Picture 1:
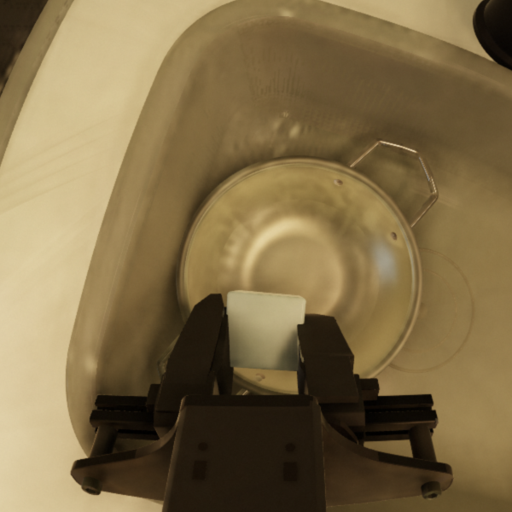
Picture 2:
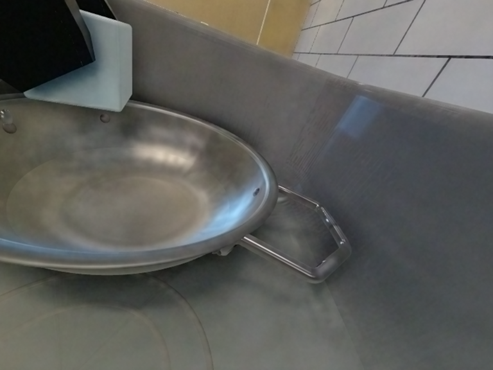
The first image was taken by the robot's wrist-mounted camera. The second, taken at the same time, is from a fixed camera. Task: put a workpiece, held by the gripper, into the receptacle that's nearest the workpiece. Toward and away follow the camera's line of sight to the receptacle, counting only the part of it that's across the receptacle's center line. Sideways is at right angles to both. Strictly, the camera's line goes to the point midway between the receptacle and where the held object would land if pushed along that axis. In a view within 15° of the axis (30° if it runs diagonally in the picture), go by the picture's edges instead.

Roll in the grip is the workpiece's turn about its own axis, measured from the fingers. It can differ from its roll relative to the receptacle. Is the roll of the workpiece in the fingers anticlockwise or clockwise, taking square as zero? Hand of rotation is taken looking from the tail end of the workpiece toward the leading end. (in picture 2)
clockwise
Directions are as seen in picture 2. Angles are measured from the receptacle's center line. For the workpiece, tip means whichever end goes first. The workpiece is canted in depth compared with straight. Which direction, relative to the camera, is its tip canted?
Toward the camera
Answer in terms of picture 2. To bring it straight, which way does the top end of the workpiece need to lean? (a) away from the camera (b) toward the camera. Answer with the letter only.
b
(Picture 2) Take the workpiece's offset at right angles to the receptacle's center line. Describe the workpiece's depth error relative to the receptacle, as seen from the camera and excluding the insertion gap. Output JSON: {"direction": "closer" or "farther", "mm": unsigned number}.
{"direction": "farther", "mm": 14.2}
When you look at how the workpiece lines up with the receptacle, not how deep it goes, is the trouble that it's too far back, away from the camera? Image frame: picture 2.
Yes
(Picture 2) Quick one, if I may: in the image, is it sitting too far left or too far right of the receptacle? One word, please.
left
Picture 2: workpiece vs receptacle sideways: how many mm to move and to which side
16.7 mm, right
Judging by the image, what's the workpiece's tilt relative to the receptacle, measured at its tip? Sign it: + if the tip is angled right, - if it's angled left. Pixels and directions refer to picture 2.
3°
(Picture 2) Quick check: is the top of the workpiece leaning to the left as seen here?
Yes.
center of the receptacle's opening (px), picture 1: (300, 277)
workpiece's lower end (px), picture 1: (267, 323)
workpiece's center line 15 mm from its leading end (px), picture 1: (265, 328)
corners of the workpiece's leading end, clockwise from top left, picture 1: (236, 290), (302, 294), (297, 357), (232, 352)
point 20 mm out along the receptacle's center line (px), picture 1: (304, 274)
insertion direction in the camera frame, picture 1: [0.04, -0.06, 1.00]
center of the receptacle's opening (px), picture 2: (145, 143)
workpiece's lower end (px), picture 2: (88, 97)
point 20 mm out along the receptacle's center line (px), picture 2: (150, 82)
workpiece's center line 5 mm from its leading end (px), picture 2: (86, 80)
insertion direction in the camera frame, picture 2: [-0.31, 0.81, 0.49]
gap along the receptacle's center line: 8.1 mm
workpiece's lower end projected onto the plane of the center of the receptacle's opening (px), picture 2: (89, 120)
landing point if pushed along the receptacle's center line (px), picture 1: (267, 322)
